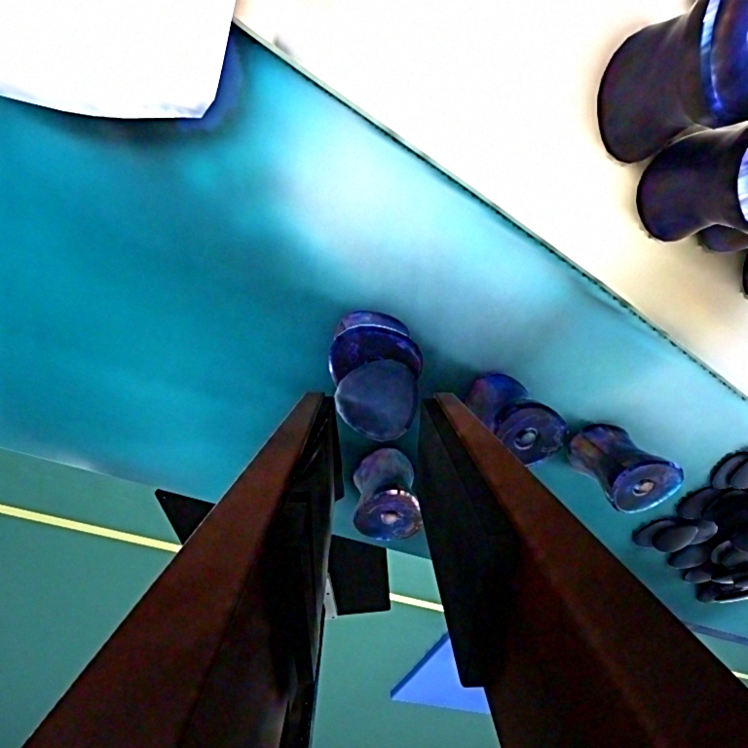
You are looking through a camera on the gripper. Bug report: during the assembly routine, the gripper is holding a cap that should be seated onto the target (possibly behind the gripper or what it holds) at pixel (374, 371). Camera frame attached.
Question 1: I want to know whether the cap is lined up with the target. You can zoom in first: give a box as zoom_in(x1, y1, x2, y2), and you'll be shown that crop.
zoom_in(270, 270, 500, 500)
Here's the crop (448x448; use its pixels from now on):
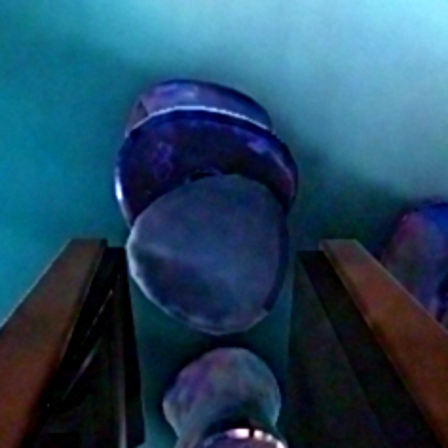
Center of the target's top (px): [204, 197]
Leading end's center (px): [212, 252]
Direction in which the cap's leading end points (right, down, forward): [-0.03, -0.12, 0.99]
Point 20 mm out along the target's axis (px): [215, 282]
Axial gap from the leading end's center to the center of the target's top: 3.3 mm
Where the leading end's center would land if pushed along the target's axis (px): [210, 240]

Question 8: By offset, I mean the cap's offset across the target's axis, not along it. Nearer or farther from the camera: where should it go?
nearer

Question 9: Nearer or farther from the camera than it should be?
farther

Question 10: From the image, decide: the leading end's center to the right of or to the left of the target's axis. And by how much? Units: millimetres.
Right, 0.1 mm

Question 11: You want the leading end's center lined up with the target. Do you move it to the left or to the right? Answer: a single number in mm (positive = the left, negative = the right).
0.1

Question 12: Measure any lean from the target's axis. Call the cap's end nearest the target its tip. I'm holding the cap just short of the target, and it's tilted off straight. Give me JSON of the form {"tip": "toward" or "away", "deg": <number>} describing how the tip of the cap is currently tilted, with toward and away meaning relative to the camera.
{"tip": "away", "deg": 16}

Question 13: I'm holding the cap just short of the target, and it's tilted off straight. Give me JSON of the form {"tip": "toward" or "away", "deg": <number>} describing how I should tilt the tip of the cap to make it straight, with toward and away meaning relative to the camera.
{"tip": "toward", "deg": 16}
